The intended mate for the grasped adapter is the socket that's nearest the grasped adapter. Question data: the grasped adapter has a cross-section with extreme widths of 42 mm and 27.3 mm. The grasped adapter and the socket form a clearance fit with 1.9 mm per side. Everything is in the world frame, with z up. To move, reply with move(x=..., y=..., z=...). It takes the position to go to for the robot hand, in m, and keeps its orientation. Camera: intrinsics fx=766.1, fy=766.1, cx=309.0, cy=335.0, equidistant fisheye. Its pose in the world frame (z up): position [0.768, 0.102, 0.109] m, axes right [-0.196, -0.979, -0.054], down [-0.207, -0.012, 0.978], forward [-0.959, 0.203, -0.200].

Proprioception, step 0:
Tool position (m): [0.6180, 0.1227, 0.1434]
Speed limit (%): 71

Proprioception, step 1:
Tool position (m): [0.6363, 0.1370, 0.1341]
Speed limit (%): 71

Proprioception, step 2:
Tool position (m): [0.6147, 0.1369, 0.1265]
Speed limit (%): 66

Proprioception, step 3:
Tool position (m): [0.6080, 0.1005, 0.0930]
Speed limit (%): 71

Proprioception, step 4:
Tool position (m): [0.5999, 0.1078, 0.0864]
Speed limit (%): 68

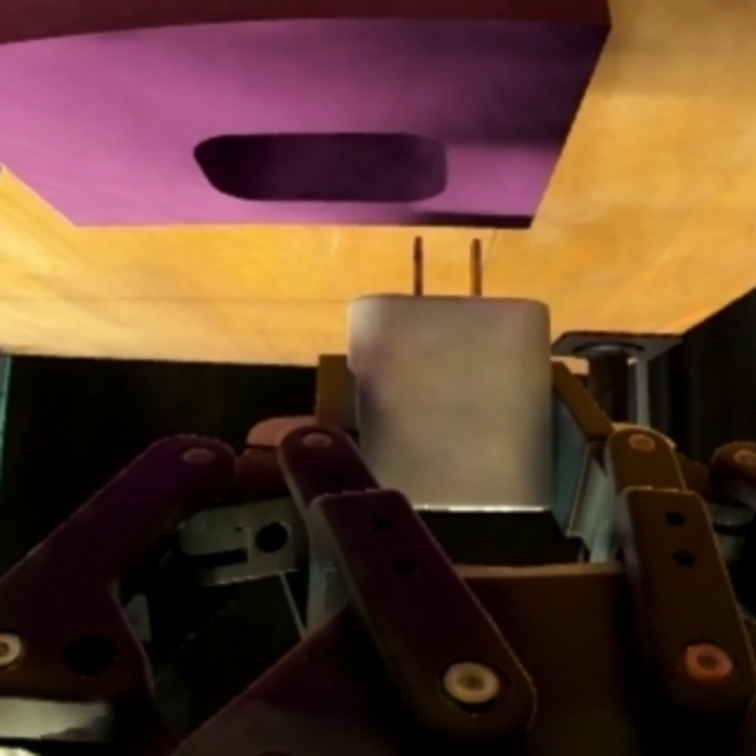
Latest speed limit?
68%

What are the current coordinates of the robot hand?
[0.5999, 0.1078, 0.0864]
